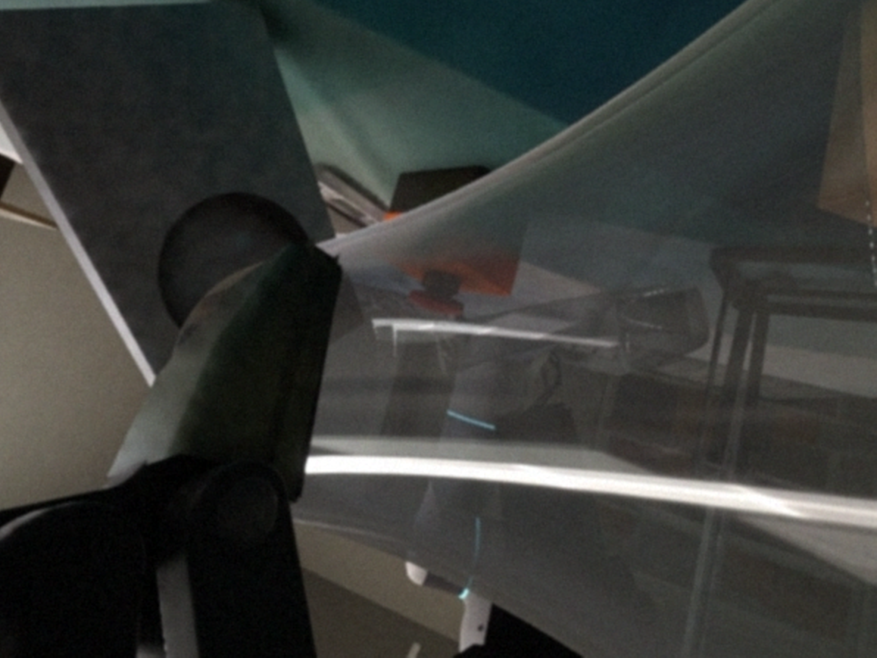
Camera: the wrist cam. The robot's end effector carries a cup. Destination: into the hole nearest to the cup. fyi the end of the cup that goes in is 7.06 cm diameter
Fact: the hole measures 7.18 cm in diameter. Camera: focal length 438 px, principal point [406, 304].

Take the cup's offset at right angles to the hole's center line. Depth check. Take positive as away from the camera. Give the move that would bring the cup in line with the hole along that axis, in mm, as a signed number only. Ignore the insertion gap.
+9.1
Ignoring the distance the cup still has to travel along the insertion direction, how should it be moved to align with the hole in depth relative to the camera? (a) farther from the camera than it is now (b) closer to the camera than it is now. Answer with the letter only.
a
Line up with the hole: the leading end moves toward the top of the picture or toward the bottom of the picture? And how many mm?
up, 32.0 mm
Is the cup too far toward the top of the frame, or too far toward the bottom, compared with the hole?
Too far toward the bottom
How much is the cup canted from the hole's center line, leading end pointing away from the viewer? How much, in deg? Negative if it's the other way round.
0
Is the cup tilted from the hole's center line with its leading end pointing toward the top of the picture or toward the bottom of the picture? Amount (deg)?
down, 13 degrees
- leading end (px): [293, 378]
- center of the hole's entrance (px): [247, 274]
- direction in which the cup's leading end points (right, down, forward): [-0.72, 0.12, 0.69]
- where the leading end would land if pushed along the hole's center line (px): [206, 340]
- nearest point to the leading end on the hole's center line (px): [344, 284]
